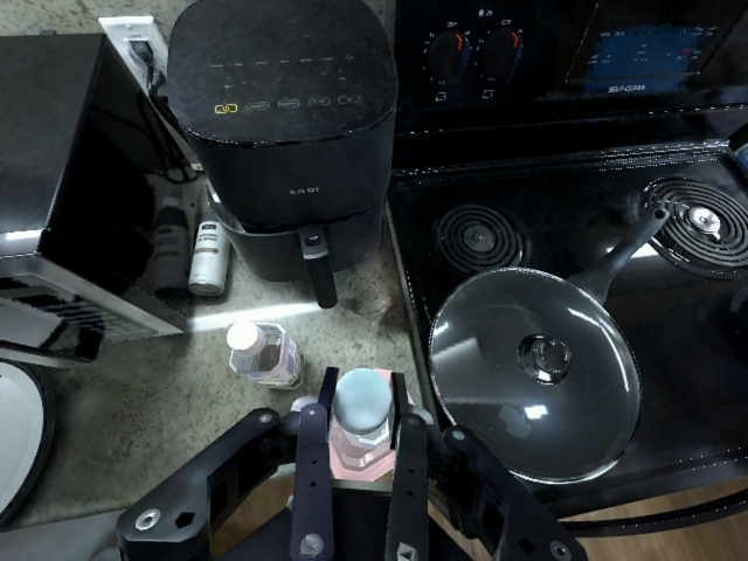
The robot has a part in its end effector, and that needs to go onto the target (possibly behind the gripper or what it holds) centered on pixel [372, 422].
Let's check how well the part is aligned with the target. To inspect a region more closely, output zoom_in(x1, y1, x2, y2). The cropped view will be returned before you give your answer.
zoom_in(310, 370, 430, 490)
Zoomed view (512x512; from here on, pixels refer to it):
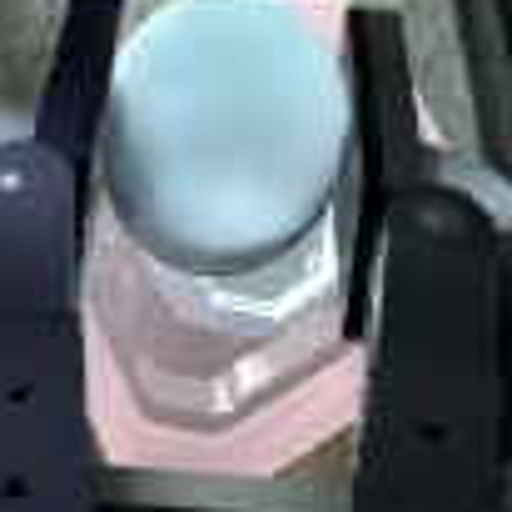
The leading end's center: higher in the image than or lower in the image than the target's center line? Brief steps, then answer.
Leading end at (221, 145), target at (265, 222)
Gap along the axis ≈ 33.5 mm
Pushed straight on, it lands at (218, 157)
Its miss has a component of 64.7 px toward the top of the picture
Scale that way ≈ 7.07 px/mm
Offset = 64.7 / 7.07 = 9.2 mm
Final answer: Higher
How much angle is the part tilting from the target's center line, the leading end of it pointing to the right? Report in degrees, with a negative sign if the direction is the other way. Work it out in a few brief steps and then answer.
Leading end at (221, 145)
20 mm back along its center line: (227, 122)
If it were straight, that would be at (223, 135)
The difference has a component of 4.0 px to the right
At about 8.31 px/mm, that's 4.0 / 8.31 = 0.5 mm
Its back end leans asin(0.5 / 20) = 1° that way, so its leading end points to the left
Final answer: -1
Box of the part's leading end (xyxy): [101, 24, 338, 276]
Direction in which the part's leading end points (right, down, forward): [-0.07, 0.48, 0.88]
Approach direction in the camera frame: [-0.05, 0.41, 0.91]
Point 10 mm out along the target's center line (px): (268, 221)
